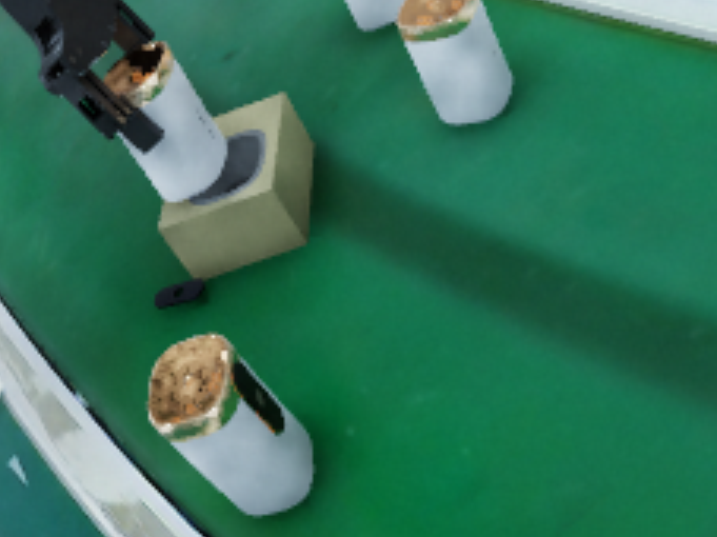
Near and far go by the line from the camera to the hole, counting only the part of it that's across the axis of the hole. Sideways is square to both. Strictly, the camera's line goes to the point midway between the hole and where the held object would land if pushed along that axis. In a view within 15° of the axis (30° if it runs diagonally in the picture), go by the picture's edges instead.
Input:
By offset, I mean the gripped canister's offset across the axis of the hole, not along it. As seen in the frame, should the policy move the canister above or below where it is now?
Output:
Above
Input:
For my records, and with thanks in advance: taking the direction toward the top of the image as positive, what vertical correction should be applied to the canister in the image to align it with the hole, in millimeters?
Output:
+18.2 mm
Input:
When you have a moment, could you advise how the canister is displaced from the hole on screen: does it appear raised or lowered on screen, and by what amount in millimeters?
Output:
Lowered, 18.2 mm
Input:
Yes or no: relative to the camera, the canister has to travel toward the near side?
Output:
Yes
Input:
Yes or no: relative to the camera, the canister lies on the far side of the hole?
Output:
Yes
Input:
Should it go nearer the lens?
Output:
Yes
